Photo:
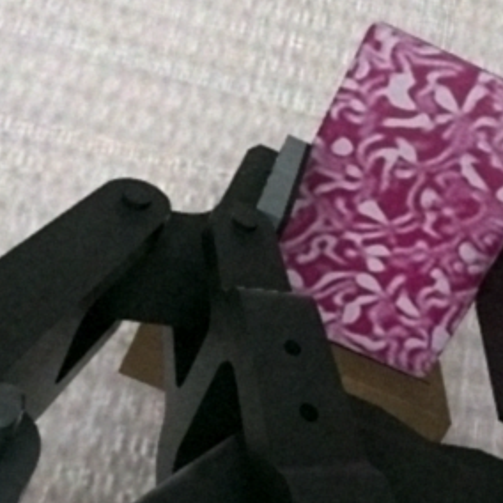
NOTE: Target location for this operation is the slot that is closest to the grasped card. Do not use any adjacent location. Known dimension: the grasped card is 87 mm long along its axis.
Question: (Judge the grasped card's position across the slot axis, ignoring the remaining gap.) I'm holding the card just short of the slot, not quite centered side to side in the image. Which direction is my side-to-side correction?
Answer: Leftward.
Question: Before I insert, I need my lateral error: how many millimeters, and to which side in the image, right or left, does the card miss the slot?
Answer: 4.3 mm, right
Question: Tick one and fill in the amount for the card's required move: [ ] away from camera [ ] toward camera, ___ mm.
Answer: Away from camera, 2.7 mm
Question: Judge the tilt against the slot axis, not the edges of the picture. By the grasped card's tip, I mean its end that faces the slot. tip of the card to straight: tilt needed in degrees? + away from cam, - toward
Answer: -5°
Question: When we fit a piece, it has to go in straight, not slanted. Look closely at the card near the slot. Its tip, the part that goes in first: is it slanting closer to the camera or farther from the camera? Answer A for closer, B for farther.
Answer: B
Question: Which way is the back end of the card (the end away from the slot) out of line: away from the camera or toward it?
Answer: Toward it
